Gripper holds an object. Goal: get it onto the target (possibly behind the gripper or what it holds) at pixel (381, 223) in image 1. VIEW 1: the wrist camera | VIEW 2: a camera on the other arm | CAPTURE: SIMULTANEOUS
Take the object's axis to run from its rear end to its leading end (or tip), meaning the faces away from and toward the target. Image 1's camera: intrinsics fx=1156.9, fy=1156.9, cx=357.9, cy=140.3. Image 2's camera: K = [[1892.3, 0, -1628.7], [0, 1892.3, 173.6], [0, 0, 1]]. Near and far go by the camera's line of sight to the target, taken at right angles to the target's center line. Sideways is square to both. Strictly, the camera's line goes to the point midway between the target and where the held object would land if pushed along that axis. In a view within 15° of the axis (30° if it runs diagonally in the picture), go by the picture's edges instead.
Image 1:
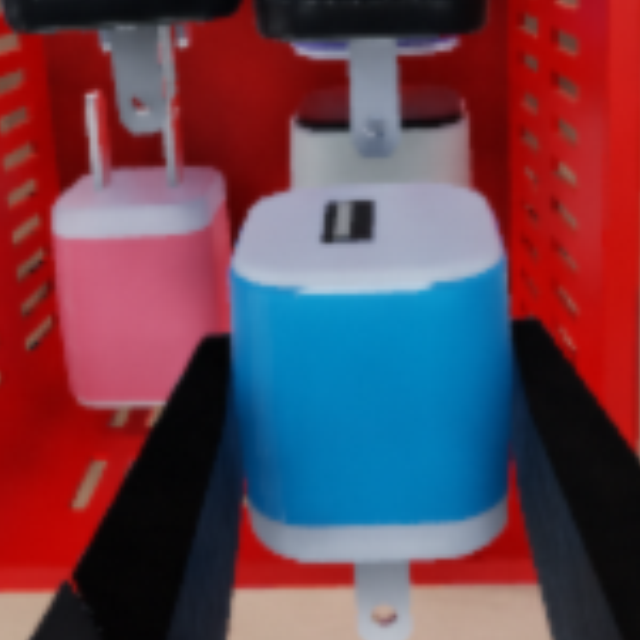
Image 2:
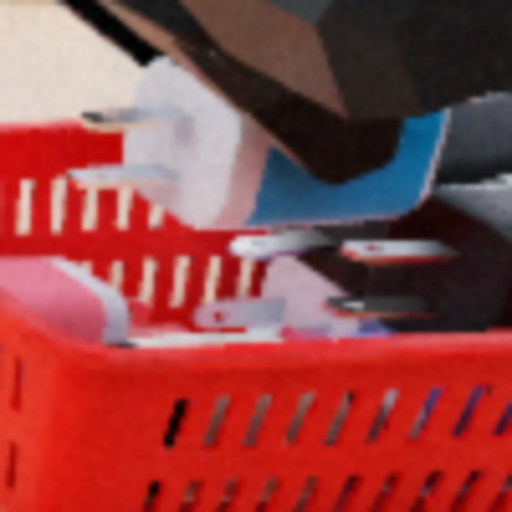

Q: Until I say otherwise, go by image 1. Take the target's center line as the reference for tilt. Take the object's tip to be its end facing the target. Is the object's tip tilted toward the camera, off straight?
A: Yes.
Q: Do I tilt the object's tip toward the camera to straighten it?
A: No.
